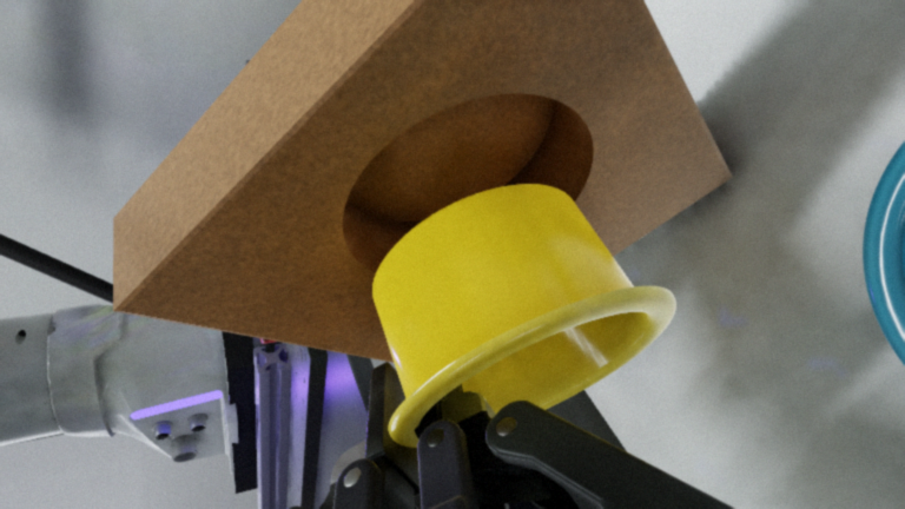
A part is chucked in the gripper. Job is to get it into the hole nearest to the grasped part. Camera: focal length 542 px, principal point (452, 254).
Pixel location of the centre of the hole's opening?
(472, 203)
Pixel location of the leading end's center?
(474, 254)
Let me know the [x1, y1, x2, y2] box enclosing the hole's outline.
[343, 94, 593, 281]
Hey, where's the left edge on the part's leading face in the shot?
(380, 301)
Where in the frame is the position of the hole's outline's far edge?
(498, 262)
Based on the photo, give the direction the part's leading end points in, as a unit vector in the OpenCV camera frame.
[-0.38, -0.79, 0.48]
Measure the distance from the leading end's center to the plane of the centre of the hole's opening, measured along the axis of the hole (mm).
4.0 mm
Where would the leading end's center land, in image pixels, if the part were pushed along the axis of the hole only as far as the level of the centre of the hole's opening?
(470, 244)
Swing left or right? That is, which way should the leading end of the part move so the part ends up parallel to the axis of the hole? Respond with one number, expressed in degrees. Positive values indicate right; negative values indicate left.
2
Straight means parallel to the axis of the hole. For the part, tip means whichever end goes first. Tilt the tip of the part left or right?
Right
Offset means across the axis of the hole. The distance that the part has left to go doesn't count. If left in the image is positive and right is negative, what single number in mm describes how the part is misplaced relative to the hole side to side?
+6.2 mm
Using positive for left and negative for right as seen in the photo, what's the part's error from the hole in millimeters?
+6.2 mm
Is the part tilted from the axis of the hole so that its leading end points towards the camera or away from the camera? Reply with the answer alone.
Towards
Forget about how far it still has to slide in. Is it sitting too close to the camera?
No
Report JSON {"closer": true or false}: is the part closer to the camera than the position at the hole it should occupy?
{"closer": false}
